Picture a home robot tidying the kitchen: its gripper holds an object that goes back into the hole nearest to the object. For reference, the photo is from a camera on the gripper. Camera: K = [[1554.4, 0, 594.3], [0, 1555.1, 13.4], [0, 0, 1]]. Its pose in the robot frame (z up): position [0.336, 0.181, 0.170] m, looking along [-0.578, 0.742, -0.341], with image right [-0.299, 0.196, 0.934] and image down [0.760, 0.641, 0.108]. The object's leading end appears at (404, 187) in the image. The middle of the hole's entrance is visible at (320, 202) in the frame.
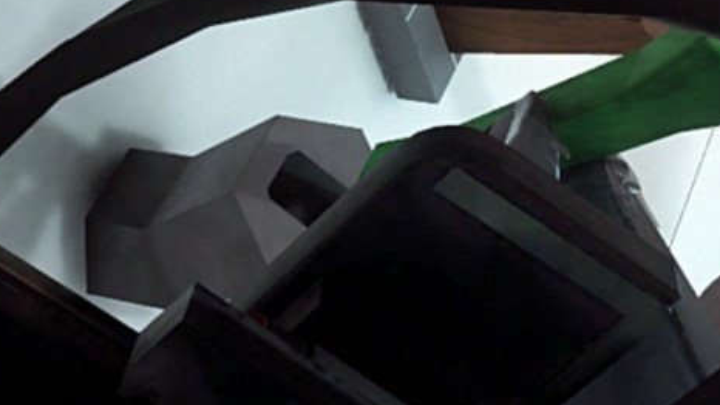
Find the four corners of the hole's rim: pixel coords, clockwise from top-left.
(293, 145), (374, 209), (347, 258), (264, 194)
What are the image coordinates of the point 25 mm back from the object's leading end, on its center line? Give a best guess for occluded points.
(487, 156)
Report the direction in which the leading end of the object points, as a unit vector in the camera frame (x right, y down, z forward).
[-0.58, 0.27, 0.77]
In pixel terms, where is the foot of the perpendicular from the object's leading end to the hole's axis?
(373, 181)
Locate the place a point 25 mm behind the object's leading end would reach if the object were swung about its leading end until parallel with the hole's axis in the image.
(499, 151)
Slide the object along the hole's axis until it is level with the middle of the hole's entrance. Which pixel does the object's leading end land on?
(351, 208)
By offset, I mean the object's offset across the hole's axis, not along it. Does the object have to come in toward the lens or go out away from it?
in
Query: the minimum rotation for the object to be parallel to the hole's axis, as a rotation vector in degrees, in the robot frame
[-3, -3, -2]
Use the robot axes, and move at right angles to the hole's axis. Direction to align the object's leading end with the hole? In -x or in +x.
+x
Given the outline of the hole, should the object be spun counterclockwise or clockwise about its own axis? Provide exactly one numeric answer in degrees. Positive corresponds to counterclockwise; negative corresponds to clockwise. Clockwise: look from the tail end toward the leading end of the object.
-3
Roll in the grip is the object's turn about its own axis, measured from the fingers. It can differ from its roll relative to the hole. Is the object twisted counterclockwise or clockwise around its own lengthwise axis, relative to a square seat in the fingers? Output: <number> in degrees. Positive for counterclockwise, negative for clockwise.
1
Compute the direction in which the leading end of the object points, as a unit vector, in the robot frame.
[-0.07, 0.63, -0.77]
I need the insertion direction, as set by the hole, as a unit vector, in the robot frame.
[0.00, 0.59, -0.81]
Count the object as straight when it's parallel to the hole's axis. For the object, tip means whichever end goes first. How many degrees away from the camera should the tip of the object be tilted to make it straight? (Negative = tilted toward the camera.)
-5°
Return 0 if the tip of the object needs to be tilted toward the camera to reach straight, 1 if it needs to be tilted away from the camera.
0
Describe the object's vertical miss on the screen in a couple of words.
Too far down
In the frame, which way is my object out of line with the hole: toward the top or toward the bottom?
bottom
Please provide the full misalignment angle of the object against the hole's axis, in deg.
5°
